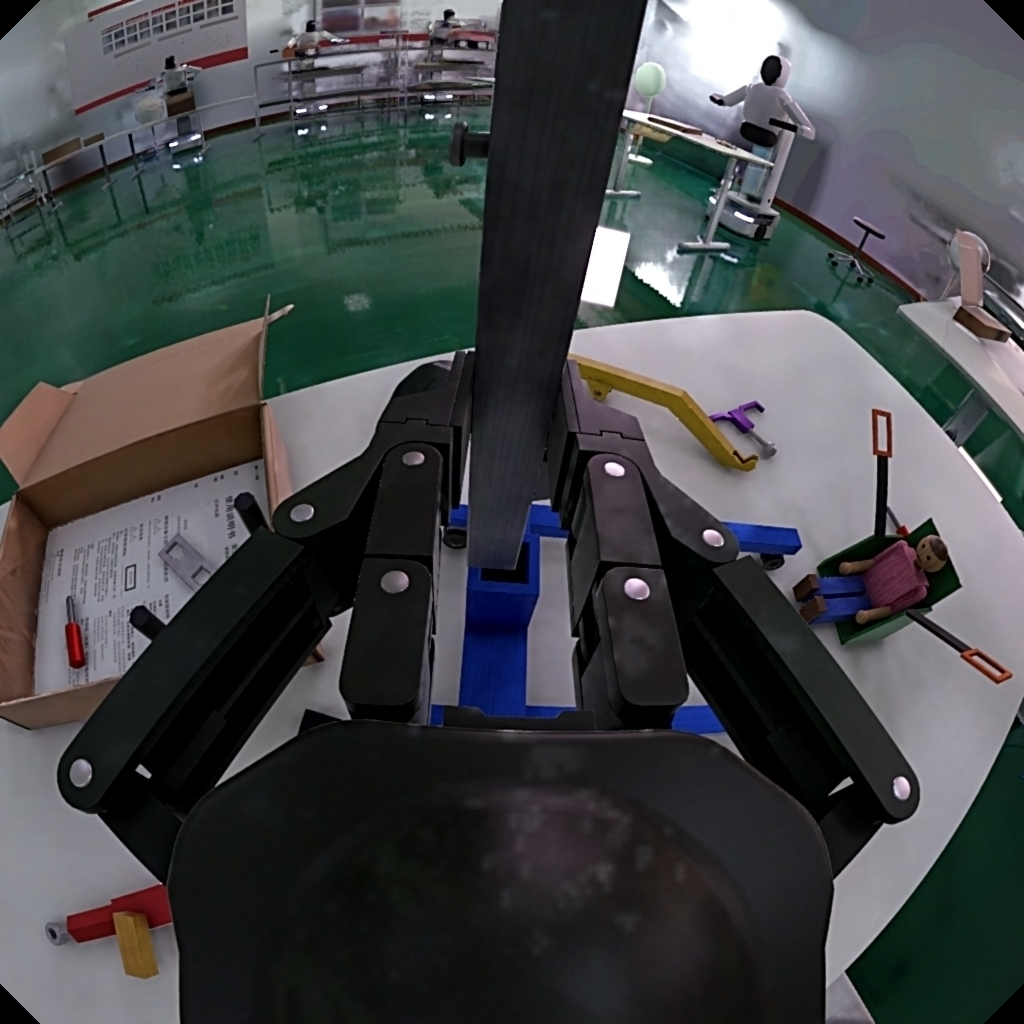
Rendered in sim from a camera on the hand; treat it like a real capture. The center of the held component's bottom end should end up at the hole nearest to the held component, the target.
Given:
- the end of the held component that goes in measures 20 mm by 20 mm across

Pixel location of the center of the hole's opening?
x=504, y=561

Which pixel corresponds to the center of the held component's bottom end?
x=491, y=547

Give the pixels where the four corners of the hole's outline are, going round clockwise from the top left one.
x=482, y=539, x=528, y=543, x=527, y=583, x=479, y=580

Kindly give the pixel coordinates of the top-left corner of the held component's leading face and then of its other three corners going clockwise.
x=469, y=524, x=516, y=528, x=515, y=571, x=465, y=567

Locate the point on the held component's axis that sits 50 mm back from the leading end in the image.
x=501, y=477

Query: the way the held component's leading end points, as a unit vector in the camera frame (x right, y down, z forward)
[-0.10, 0.52, 0.85]

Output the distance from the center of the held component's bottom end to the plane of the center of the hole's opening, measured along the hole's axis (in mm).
17.9 mm

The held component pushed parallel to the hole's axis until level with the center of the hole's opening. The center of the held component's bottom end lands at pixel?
x=489, y=568

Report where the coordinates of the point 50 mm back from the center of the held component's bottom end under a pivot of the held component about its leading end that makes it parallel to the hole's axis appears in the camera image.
x=501, y=468

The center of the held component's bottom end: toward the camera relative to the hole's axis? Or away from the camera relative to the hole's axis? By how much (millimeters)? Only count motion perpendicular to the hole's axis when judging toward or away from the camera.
Toward, 4.9 mm

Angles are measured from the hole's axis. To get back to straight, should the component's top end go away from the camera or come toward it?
Away

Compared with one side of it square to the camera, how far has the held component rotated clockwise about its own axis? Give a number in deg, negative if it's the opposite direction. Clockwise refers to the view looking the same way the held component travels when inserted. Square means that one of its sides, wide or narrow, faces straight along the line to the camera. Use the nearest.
-4

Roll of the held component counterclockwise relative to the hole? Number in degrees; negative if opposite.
1

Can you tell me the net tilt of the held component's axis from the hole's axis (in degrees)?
4°
